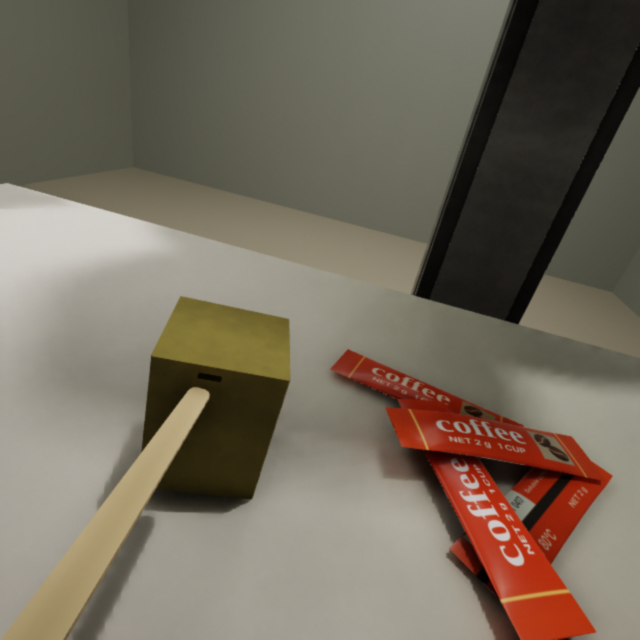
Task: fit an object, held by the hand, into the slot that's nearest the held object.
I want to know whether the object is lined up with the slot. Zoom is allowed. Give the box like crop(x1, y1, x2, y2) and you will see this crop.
crop(120, 370, 260, 510)
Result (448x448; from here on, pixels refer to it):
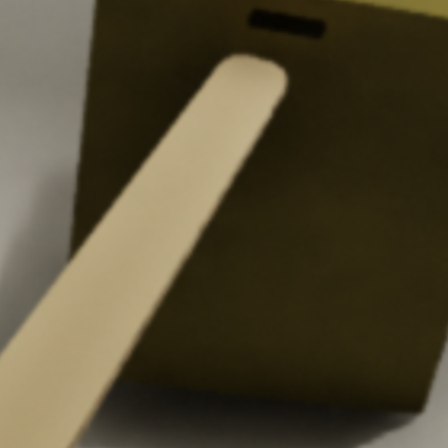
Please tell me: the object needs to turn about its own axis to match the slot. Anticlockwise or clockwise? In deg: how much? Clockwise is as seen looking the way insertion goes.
Anticlockwise, 4°
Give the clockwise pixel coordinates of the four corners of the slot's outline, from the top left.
(248,7), (327,21), (323,39), (245,26)
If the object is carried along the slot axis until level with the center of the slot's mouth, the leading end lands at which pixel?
(265,50)
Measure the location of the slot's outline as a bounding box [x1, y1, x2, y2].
[245, 7, 327, 39]
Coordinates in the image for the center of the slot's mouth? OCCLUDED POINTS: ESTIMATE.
(286,23)
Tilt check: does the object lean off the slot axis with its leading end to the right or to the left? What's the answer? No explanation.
Right
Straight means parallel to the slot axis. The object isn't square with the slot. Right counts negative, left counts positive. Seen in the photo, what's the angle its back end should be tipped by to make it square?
-8°
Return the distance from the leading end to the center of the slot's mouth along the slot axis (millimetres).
2 mm
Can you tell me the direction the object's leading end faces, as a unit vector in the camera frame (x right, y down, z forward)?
[-0.02, -0.23, 0.97]
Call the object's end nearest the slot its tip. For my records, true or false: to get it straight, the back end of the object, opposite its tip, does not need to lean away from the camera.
False
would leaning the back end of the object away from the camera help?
yes
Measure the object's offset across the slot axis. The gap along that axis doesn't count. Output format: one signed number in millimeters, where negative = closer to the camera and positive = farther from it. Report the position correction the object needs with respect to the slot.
-3
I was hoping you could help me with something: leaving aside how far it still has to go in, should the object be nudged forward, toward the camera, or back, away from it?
forward
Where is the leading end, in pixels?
(260,66)
